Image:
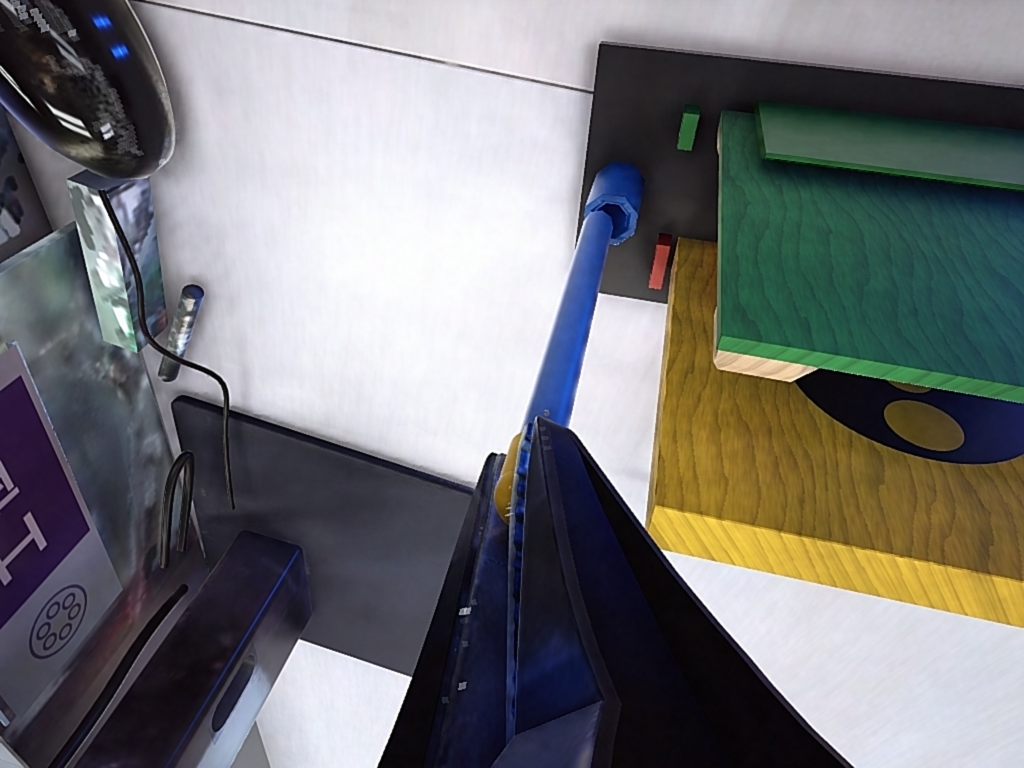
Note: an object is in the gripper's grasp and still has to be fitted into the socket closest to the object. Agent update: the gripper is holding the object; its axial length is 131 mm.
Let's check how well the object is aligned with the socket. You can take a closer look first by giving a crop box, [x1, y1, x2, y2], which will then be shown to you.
[550, 140, 680, 270]
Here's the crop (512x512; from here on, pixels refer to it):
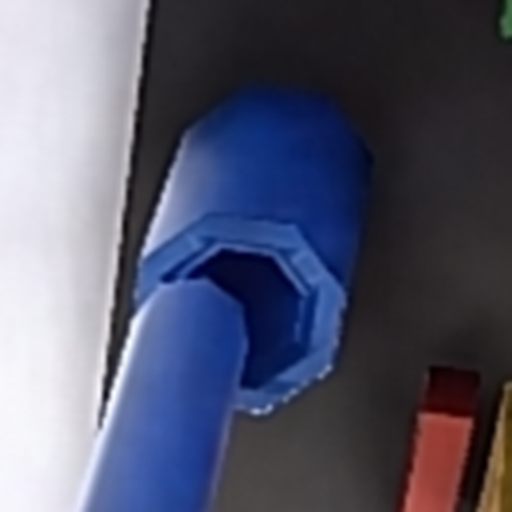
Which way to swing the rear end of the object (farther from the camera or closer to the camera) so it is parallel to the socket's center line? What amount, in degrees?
farther, 1°
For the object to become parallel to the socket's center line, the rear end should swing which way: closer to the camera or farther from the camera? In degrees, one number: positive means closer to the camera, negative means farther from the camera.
-1
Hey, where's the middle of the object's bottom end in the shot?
(194, 316)
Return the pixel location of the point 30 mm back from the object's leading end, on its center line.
(151, 482)
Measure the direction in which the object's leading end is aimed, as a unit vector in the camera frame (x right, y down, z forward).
[0.21, -0.61, 0.77]
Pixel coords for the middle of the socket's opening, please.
(236, 315)
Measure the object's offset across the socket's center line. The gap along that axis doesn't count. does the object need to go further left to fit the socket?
no
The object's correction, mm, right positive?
3 mm
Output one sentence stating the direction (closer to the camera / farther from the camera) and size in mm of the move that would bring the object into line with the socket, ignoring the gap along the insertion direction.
Move it 3 mm farther from the camera.
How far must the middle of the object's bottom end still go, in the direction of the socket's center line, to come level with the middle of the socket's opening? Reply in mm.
9 mm
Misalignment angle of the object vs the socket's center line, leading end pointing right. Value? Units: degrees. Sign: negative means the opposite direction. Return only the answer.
-1
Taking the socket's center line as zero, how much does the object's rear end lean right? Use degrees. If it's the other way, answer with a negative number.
1
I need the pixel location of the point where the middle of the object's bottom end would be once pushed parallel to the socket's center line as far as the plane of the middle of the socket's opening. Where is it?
(208, 272)
